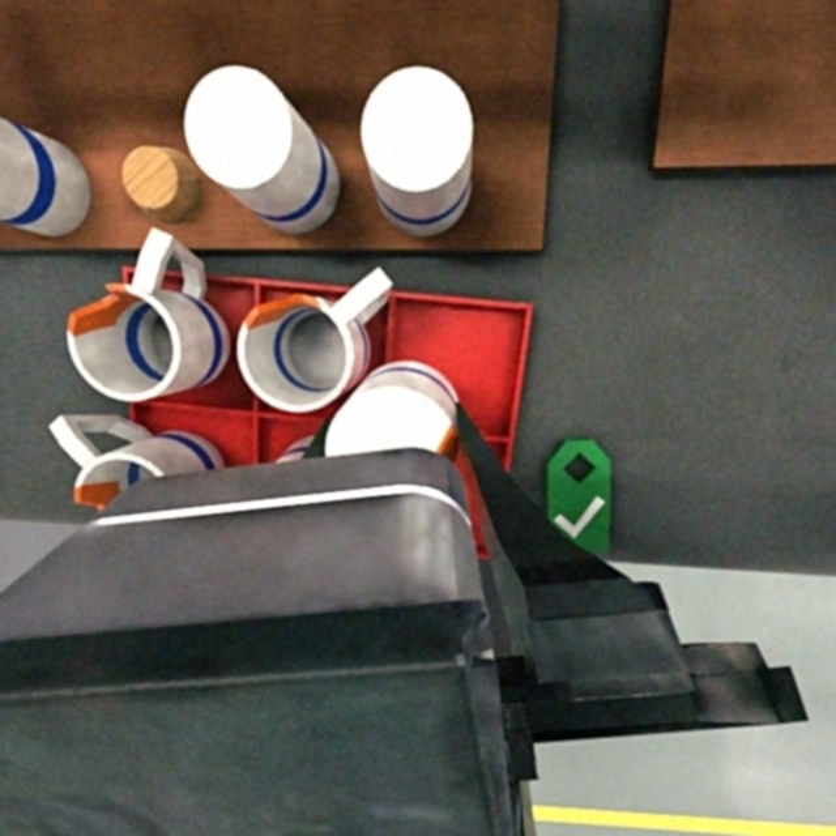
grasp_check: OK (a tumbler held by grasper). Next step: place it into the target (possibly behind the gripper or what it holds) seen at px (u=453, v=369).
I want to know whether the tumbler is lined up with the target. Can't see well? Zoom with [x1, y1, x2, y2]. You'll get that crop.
[250, 160, 650, 560]
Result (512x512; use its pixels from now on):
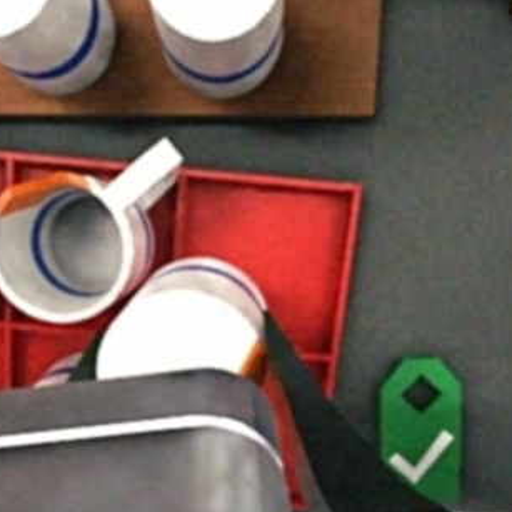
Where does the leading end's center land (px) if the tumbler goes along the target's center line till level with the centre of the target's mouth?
(208, 305)
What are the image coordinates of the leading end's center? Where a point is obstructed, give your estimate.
(199, 327)
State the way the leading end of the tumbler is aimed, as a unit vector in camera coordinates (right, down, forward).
[0.04, -0.20, 0.98]
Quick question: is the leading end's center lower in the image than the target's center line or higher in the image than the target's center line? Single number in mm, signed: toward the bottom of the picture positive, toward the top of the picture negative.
+18
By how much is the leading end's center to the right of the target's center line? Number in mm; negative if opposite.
-24
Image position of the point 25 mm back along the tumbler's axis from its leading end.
(194, 341)
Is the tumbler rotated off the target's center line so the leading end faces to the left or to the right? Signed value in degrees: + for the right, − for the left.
0
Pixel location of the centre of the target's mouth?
(260, 268)
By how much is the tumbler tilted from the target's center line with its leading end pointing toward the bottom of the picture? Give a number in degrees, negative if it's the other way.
+1
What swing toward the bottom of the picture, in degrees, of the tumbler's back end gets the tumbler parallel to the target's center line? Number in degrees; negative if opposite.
+1
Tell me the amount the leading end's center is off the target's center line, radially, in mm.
30
